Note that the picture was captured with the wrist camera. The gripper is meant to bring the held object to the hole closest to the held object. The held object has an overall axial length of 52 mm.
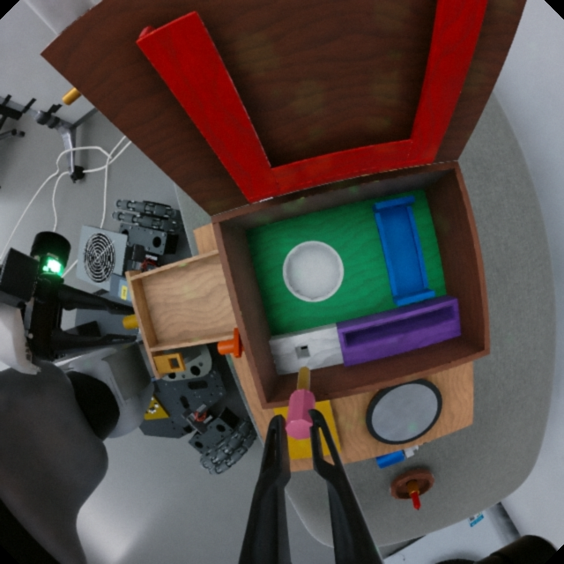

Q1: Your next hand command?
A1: Tilt the held object's rear end 3° left and 5° toward the camera, pivoting on its leading end. Move the held object 0.0027 m left and 0.0022 m toward the camera. Then push it straight in.
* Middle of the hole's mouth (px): [303, 352]
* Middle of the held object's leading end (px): [304, 368]
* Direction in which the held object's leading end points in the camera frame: [0.11, -0.19, 0.98]
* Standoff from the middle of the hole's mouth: 0.0200 m
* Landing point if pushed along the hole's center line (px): [306, 356]
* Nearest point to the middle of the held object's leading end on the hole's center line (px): [300, 364]
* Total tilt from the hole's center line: 6°
